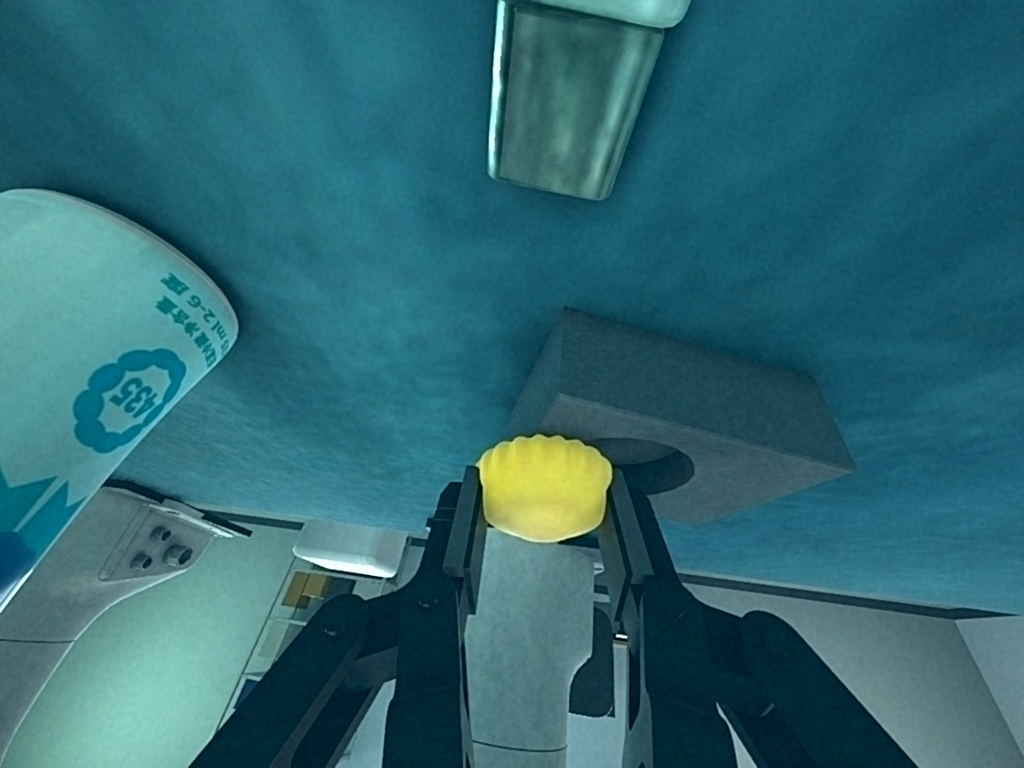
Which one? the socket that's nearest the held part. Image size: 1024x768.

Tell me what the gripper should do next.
Swing the held part's back end 6 degrees left and 5 degrees farther from the camera, pivoting on its leading end. Move the held part 25.7 mm right and 5.0 mm farther from the camera. Then push it straight in.
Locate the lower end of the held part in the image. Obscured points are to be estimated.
(542, 468)
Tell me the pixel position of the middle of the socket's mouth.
(617, 471)
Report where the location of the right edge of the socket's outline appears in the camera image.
(693, 476)
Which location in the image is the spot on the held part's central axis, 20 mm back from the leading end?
(543, 526)
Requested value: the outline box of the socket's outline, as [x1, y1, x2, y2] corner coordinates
[547, 437, 695, 496]
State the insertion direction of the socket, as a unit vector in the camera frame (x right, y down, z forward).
[0.13, -0.80, 0.59]
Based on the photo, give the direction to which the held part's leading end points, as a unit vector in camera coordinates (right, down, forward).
[0.05, -0.74, 0.67]
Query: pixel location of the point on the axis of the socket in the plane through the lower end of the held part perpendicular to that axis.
(617, 478)
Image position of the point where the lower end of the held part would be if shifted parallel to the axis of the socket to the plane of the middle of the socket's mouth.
(543, 460)
